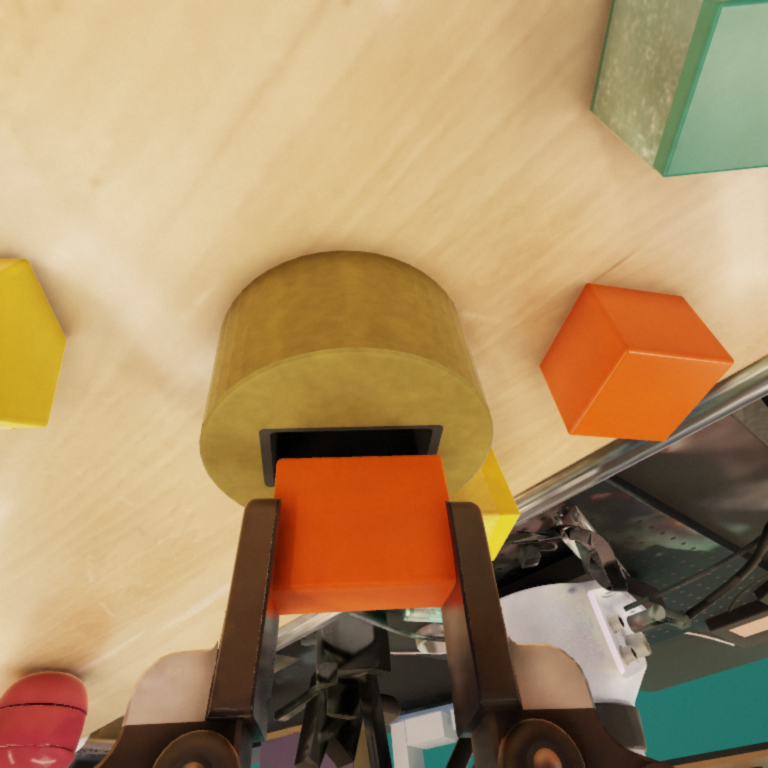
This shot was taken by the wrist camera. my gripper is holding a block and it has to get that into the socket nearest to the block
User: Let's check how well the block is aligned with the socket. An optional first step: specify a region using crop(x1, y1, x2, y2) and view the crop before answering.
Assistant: crop(220, 350, 580, 710)
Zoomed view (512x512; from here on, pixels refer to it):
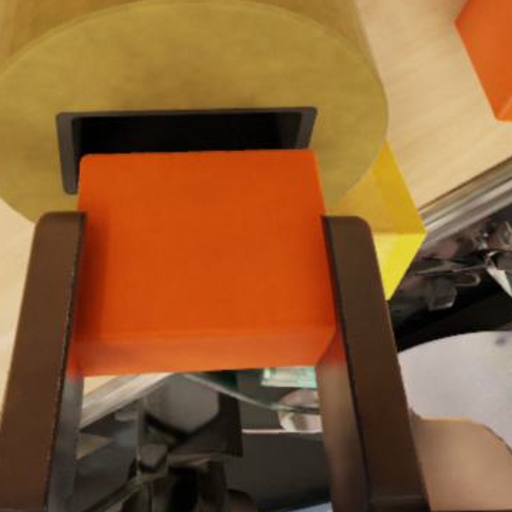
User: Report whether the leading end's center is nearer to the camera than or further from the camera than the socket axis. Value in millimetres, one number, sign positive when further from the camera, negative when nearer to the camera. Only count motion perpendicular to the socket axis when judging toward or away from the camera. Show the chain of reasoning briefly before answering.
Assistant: Leading end at (197, 183), socket at (185, 152)
Gap along the axis ≈ 8.0 mm
Pushed straight in, it lands at (194, 144)
Its miss has a component of 7.1 px nearer to the camera
Scale that way ≈ 3.47 px/mm
Offset = 7.1 / 3.47 = 2.0 mm
Answer: -2.0
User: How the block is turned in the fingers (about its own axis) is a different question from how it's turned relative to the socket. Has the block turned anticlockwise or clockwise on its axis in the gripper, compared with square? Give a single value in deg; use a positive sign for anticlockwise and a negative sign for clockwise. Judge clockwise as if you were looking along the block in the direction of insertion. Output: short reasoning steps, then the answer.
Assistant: Across its leading end, its midline runs from (83, 187) to (308, 180)
Square in the fingers, that would run from (83, 185) to (307, 182)
So it's rolled about 2° anticlockwise
Answer: 2
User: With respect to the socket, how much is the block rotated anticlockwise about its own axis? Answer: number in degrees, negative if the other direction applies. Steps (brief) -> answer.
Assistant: Across its leading end, its midline runs from (83, 187) to (308, 180)
Matched to the socket, that would run from (83, 185) to (307, 182)
So it's rolled about 1° anticlockwise
Answer: 1
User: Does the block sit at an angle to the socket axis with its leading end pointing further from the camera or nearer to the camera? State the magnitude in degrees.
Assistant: Further, 1°
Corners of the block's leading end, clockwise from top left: (78, 151), (315, 146), (301, 211), (88, 218)
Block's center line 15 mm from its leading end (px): (201, 267)
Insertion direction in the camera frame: [-0.10, -0.71, 0.69]
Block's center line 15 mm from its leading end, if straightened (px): (203, 267)
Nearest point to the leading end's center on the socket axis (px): (188, 191)
